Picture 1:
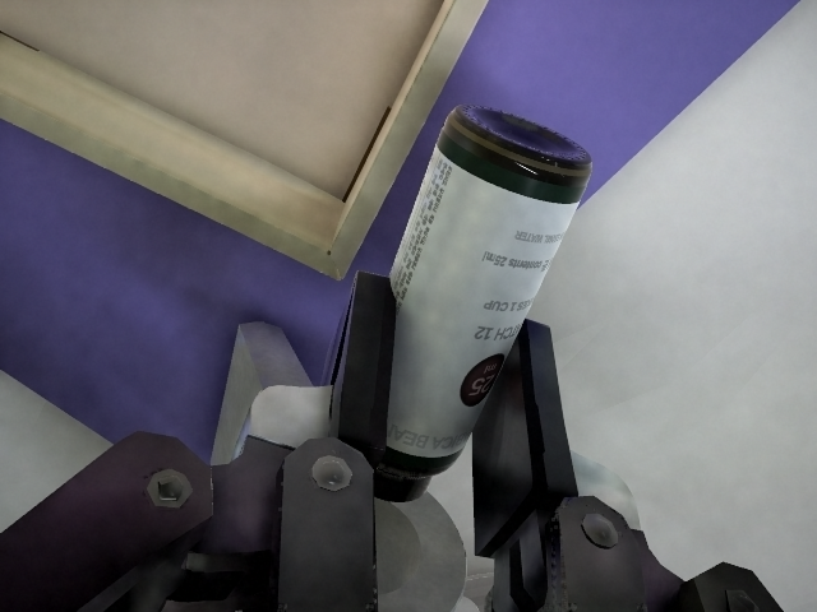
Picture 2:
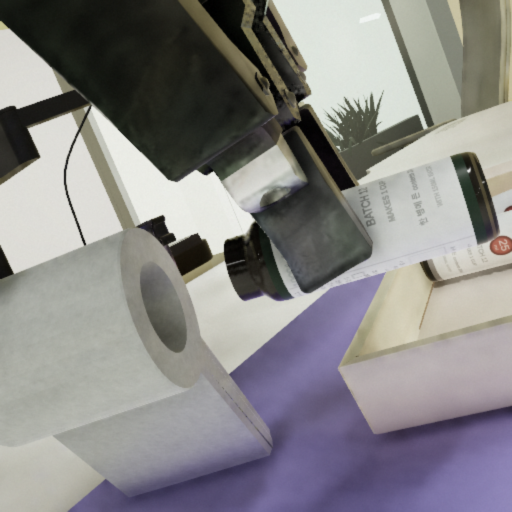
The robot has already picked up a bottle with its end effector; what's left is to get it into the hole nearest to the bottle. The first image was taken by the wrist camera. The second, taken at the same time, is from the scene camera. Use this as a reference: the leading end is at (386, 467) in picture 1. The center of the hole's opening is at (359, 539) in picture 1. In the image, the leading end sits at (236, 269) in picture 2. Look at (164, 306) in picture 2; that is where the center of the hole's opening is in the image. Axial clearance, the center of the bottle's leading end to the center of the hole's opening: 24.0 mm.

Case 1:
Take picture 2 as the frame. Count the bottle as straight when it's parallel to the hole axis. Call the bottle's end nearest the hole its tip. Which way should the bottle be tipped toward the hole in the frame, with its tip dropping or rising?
dropping

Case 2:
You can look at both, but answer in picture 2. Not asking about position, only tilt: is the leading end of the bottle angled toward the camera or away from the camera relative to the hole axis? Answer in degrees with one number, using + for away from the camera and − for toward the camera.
1
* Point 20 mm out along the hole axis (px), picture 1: (384, 473)
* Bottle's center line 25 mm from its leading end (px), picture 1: (427, 366)
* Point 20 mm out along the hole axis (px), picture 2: (227, 283)
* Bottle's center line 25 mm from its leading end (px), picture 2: (321, 244)
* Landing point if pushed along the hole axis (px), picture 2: (161, 297)
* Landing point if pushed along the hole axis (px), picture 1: (355, 547)

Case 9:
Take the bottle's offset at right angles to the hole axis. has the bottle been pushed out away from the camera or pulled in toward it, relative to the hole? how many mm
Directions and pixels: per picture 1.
pulled in toward the camera, 3 mm

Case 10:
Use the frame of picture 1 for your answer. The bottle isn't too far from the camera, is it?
No, it isn't.
